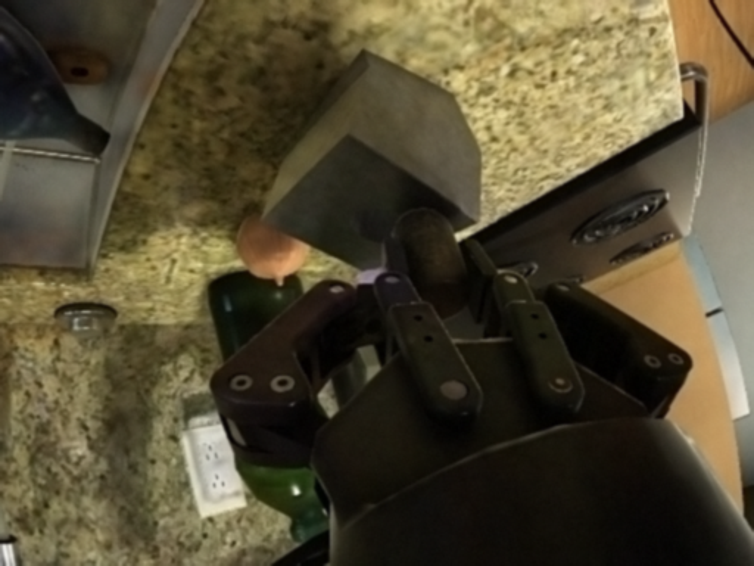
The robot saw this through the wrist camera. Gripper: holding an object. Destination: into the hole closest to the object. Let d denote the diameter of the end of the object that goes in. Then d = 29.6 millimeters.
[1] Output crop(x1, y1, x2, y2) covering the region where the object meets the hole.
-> crop(310, 130, 550, 370)
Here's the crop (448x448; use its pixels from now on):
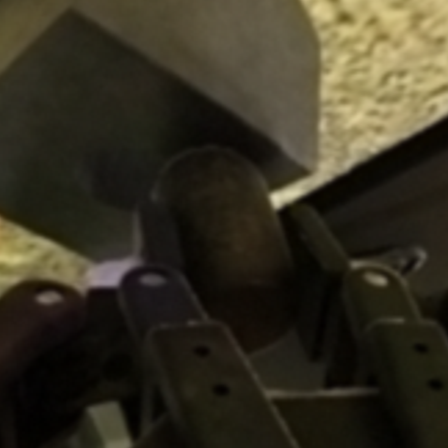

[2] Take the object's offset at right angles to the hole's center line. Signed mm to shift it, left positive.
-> 20.0 mm

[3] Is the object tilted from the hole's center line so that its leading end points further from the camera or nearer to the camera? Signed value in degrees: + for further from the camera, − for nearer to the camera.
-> 20

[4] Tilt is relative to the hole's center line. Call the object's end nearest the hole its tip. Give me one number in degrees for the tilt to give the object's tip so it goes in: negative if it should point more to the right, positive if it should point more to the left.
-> -12°

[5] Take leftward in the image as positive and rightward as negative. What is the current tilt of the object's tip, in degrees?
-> 12°

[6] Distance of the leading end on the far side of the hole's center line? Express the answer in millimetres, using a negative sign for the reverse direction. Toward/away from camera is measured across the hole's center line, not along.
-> -10.1

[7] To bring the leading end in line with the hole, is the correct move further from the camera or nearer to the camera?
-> Further
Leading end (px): (206, 186)
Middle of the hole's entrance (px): (131, 181)
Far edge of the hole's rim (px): (129, 211)
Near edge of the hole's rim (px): (134, 147)
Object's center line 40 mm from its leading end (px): (232, 297)
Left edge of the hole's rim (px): (73, 172)
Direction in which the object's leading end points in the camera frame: [-0.06, -0.72, 0.69]
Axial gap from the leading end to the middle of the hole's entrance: 4.2 mm
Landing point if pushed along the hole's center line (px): (208, 173)
